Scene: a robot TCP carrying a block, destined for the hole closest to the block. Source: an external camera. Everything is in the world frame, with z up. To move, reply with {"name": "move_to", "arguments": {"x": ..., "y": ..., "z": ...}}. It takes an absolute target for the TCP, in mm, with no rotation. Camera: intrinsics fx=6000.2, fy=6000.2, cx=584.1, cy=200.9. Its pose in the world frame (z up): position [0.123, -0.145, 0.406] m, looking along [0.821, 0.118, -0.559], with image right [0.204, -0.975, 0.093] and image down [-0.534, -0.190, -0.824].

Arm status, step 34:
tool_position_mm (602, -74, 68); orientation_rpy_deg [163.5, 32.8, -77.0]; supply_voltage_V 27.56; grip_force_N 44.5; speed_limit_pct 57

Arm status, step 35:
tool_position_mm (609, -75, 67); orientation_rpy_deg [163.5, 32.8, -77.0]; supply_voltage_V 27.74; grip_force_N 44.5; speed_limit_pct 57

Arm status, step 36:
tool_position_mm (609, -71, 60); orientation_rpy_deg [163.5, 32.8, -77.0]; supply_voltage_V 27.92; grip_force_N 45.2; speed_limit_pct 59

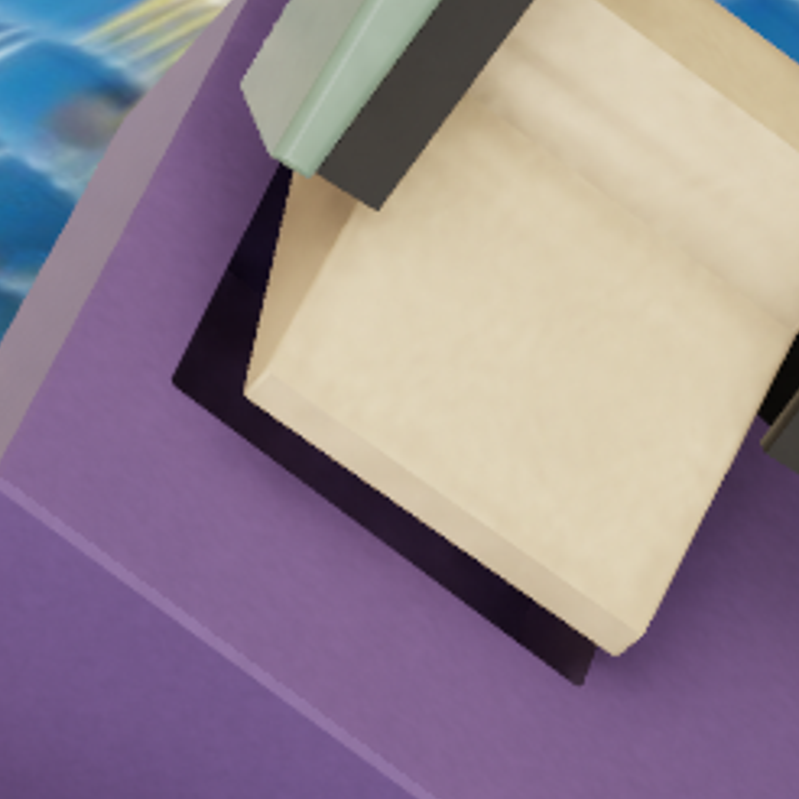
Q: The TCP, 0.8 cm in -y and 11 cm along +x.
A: {"name": "move_to", "arguments": {"x": 719, "y": -79, "z": 60}}
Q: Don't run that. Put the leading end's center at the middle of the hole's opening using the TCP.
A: {"name": "move_to", "arguments": {"x": 609, "y": -69, "z": 58}}
